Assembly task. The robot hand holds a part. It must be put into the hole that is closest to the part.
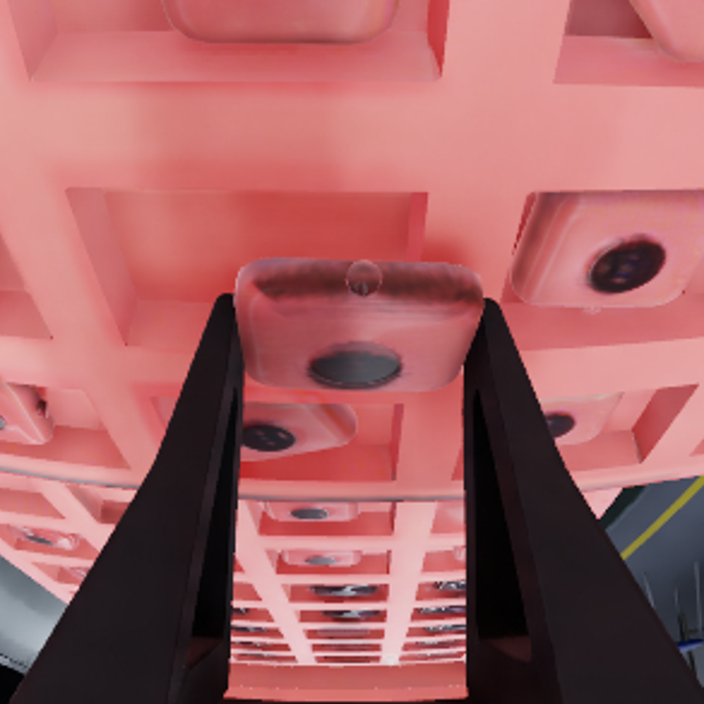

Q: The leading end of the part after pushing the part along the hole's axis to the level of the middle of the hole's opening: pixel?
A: [355, 282]
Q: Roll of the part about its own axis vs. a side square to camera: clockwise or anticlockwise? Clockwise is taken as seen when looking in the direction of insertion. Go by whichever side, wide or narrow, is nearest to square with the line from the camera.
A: clockwise
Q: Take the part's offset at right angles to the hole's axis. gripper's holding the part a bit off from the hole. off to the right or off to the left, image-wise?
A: to the right
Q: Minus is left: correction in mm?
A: -18.8 mm
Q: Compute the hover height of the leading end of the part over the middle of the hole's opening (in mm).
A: 6.7
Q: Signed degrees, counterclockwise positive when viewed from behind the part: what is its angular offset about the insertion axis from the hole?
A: -3
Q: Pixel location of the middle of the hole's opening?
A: [253, 282]
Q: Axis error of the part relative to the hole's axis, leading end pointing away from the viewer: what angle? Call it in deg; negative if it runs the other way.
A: -5
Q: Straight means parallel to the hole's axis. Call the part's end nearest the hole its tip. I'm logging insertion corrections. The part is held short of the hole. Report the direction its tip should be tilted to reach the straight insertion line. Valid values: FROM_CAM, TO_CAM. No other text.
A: FROM_CAM
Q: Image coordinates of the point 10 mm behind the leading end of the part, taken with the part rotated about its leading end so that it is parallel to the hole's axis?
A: [356, 358]
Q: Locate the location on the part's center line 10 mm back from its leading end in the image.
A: [356, 361]
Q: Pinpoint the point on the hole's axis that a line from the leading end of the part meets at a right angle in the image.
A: [250, 311]
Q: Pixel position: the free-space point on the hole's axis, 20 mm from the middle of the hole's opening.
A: [245, 373]
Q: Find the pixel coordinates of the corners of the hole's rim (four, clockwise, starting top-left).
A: [63, 185], [432, 189], [409, 353], [122, 346]
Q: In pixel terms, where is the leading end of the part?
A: [355, 312]
